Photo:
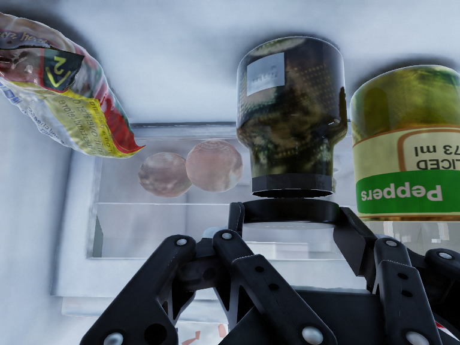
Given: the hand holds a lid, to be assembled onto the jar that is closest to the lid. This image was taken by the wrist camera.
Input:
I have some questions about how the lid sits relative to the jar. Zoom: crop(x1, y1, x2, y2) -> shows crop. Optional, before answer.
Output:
crop(190, 120, 350, 280)
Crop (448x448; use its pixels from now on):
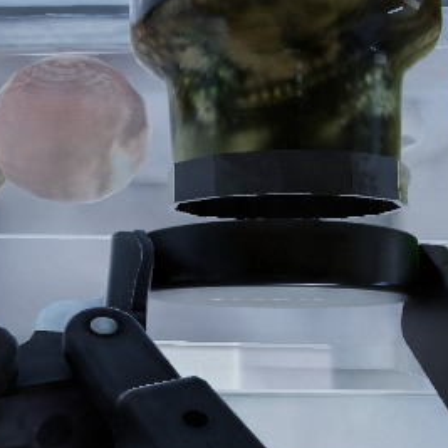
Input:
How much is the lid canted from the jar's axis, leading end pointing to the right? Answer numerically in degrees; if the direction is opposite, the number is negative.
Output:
0
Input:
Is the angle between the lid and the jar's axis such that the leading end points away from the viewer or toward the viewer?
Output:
away
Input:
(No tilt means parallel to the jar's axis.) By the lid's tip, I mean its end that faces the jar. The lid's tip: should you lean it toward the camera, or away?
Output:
toward
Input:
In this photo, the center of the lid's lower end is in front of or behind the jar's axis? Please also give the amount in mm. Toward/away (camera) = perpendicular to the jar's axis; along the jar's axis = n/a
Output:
Can't tell exactly from this view: probably between 16 mm in front and 2 mm in front. A closer look or another angle would help.
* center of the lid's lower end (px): (271, 242)
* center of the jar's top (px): (284, 208)
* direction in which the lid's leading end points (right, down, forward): [0.03, -0.96, 0.27]
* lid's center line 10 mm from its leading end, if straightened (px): (272, 289)
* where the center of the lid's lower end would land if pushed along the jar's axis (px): (270, 205)
